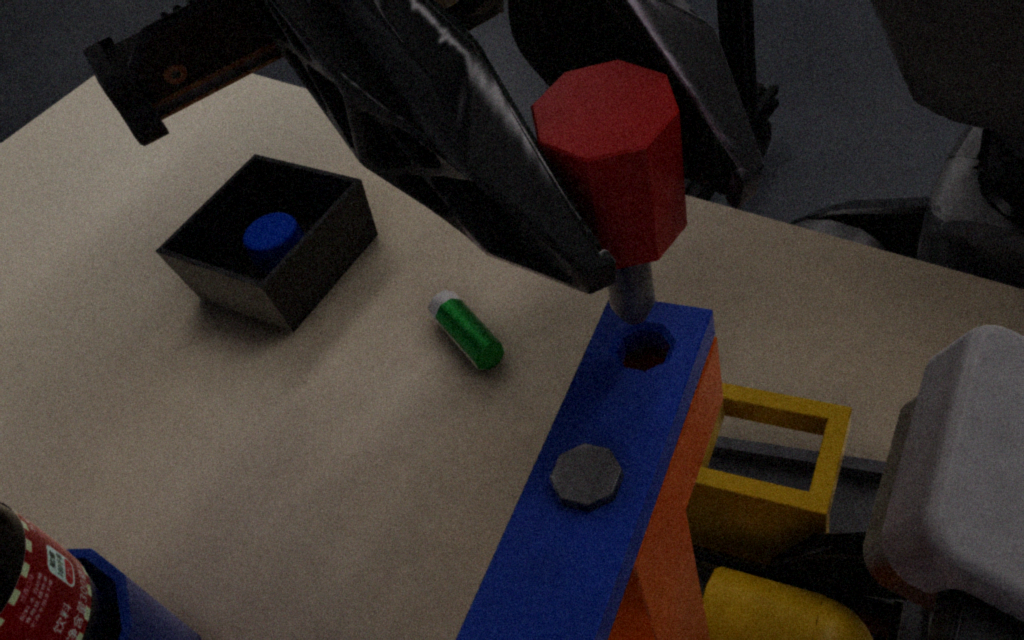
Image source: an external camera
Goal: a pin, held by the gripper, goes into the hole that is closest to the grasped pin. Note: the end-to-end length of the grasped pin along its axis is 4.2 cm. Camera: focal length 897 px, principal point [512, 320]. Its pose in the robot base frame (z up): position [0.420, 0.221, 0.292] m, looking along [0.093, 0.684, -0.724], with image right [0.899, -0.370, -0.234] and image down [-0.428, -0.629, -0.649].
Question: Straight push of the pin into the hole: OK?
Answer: Not yet. Tilt the pin's top 4.8 degrees away from the camera, pivoting on its leading end. Then push it straight in.
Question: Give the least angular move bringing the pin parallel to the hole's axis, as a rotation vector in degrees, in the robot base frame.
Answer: [-5, 0, 0]
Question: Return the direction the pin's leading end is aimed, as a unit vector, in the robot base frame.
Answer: [0.00, 0.09, -1.00]
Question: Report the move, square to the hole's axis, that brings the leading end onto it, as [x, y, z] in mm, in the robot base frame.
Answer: [0.2, -0.1, 0.0]
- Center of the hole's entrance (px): [642, 345]
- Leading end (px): [634, 315]
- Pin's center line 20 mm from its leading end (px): [621, 229]
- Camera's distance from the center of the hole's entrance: 14.8 cm
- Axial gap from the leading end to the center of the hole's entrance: 8 mm
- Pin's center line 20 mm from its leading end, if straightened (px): [615, 222]
